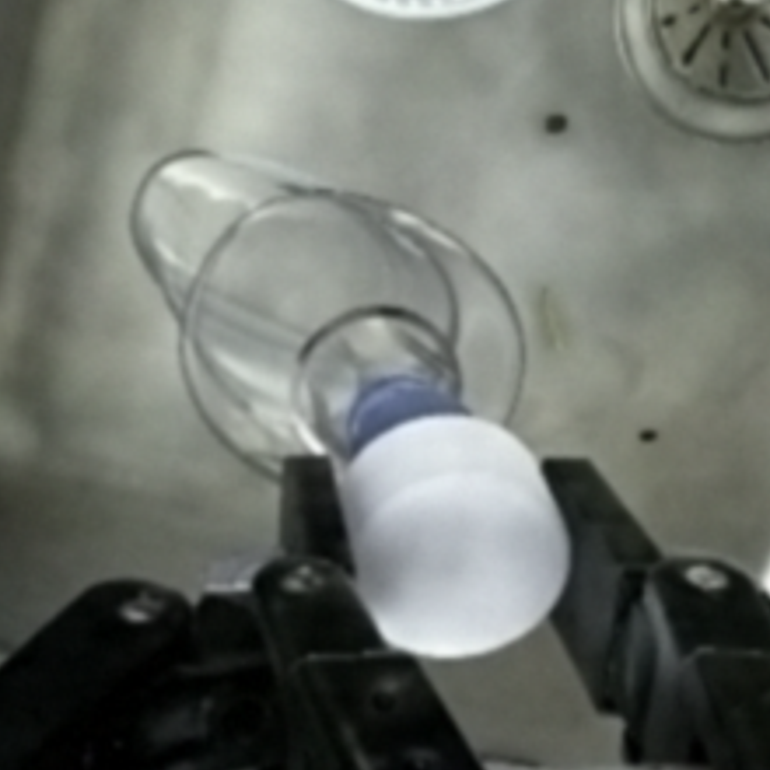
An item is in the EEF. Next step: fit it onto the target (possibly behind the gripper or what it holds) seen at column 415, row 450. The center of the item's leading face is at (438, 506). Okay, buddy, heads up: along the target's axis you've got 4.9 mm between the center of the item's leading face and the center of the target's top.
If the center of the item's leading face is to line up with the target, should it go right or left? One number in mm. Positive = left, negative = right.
+3.0
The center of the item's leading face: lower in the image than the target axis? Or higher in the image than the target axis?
lower
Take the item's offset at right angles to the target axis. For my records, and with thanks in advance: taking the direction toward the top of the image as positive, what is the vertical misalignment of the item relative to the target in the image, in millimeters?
-7.6 mm
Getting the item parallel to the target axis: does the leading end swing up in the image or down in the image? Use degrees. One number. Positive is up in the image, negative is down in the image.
-10
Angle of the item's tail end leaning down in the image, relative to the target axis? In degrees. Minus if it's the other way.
+10
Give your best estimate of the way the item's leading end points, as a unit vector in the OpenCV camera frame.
[0.00, -0.49, 0.87]
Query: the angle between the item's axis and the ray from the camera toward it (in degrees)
34°
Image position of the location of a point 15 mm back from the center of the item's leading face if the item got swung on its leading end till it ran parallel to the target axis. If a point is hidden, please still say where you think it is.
(463, 546)
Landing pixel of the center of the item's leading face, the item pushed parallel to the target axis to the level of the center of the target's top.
(431, 495)
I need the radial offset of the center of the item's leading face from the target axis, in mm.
8.1 mm
